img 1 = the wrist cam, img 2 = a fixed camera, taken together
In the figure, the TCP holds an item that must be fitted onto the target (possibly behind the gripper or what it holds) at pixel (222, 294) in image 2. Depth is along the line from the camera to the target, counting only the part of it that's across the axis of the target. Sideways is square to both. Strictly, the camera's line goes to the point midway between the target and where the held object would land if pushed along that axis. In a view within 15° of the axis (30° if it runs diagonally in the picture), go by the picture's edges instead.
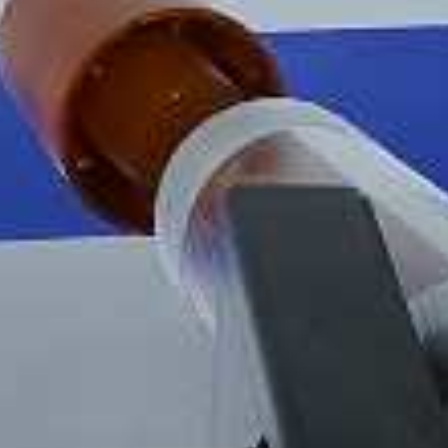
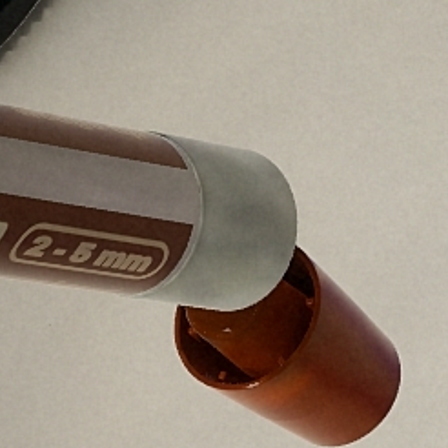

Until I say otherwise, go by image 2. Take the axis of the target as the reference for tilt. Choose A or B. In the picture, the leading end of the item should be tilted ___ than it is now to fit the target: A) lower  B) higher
A

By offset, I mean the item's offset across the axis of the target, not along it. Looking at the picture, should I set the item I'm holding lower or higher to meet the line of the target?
lower
